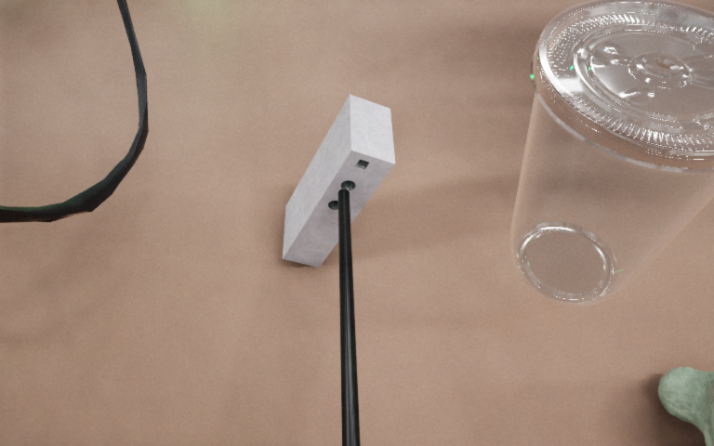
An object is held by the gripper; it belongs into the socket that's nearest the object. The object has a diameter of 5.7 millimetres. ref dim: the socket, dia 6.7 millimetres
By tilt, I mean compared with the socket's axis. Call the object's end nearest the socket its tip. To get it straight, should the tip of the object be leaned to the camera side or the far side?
Lean it 13° to the camera side.
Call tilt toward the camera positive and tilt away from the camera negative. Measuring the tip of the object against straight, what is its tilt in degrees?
-13°
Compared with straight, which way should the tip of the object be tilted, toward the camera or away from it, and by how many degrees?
Toward the camera, 13°
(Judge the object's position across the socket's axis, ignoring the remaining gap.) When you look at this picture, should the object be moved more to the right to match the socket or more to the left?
right
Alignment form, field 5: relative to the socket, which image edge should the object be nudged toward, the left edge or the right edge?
Right edge
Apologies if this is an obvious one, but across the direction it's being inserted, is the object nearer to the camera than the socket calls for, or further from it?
further
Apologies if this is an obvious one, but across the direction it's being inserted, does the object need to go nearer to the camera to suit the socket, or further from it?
nearer
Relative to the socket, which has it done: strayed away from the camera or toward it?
away
